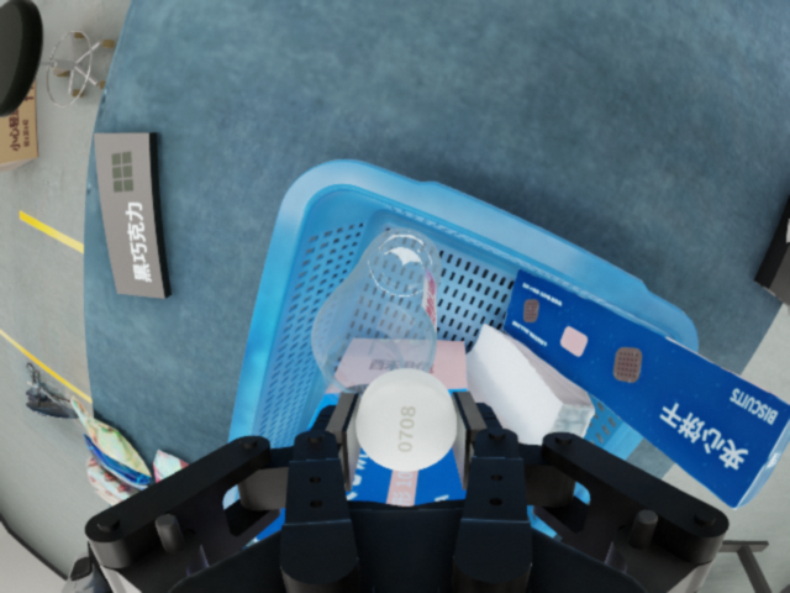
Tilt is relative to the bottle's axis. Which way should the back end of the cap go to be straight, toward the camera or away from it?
Away from the camera, by 15°.

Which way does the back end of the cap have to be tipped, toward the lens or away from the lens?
Away from the lens

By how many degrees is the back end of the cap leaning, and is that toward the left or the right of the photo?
3°, toward the right.

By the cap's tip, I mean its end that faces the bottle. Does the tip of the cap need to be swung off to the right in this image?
Yes.

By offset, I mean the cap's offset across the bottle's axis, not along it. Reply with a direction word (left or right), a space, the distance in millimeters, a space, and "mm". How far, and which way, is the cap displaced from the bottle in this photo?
right 21.2 mm

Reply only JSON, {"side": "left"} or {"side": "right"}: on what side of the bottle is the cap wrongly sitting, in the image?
{"side": "right"}

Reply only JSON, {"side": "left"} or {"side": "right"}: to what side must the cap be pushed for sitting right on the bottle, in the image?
{"side": "left"}

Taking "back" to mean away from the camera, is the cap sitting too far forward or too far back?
too far back
